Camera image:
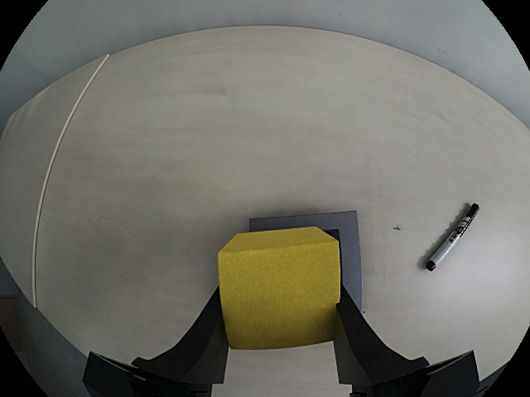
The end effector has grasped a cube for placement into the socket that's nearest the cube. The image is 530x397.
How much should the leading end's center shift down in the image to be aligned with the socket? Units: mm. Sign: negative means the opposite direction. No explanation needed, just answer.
+2.8

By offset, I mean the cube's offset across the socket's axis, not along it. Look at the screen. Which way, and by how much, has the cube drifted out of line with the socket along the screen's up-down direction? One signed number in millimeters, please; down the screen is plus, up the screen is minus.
-2.8 mm
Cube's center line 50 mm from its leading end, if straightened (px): (279, 278)
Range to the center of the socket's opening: 18.5 cm
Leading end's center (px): (279, 268)

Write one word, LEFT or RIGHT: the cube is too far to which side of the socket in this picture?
LEFT

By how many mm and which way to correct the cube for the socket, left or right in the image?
24.2 mm right

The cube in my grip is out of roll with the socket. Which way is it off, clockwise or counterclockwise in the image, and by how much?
Counterclockwise, by 2°.

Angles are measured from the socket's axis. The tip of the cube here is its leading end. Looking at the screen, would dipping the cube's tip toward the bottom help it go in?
Yes
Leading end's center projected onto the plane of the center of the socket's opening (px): (279, 265)
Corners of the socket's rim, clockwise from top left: (266, 234), (339, 228), (343, 298), (270, 305)
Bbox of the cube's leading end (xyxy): [234, 225, 319, 304]
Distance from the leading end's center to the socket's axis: 24.4 mm
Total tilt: 13°
